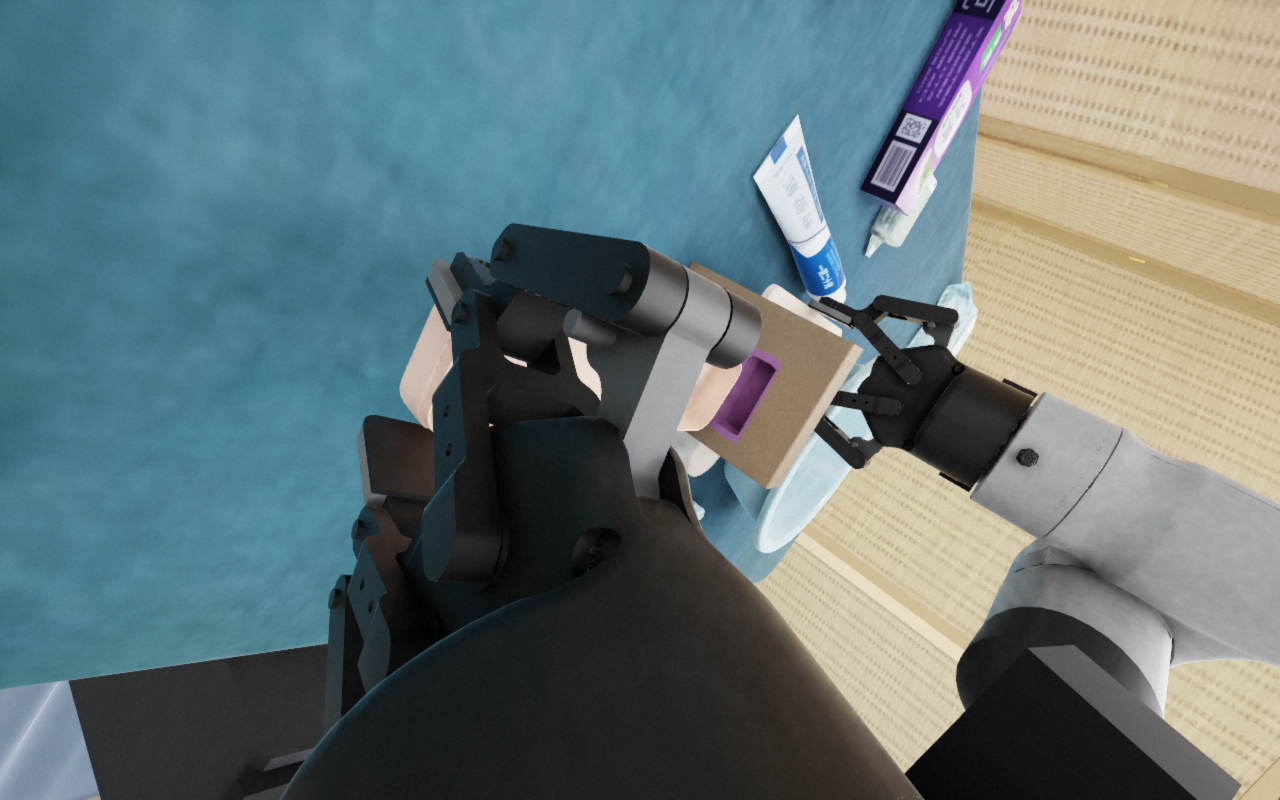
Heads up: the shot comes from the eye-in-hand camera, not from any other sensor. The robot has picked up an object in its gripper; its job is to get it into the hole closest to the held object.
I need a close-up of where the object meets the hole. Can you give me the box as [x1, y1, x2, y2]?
[530, 300, 810, 580]
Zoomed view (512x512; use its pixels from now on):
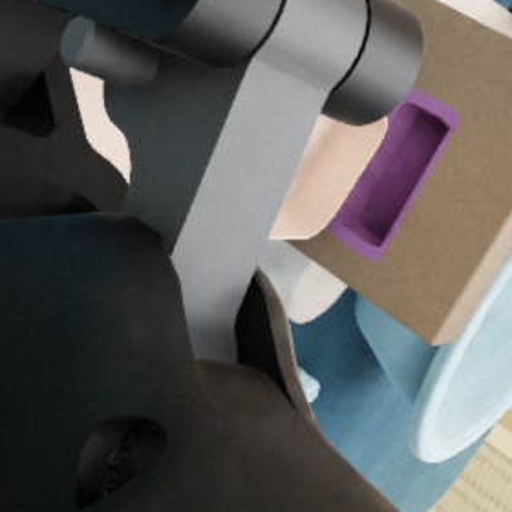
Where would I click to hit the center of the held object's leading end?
[338, 164]
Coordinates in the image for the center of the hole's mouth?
[391, 174]
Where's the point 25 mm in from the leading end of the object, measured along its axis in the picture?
[303, 160]
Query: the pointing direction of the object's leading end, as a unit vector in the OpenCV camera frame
[0.55, 0.04, 0.83]
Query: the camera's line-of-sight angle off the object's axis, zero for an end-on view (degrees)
26
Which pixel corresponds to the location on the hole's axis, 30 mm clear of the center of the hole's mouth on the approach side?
[355, 168]
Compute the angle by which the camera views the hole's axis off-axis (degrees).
23
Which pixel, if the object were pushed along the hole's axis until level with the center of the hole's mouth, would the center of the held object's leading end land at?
[377, 170]
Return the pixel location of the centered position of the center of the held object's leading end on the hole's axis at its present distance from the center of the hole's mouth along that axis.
[353, 167]
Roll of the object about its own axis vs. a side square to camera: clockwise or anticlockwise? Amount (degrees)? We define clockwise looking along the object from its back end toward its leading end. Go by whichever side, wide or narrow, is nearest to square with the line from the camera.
28° clockwise
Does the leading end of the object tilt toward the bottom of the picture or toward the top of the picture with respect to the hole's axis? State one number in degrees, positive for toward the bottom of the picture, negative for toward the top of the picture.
-1
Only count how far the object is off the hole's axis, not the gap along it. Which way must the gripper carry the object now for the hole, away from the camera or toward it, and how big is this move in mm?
Toward the camera, 5 mm.
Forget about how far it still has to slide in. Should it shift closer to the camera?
Yes
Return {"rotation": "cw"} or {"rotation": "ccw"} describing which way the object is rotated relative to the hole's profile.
{"rotation": "cw"}
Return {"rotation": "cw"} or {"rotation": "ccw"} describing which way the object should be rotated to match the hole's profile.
{"rotation": "ccw"}
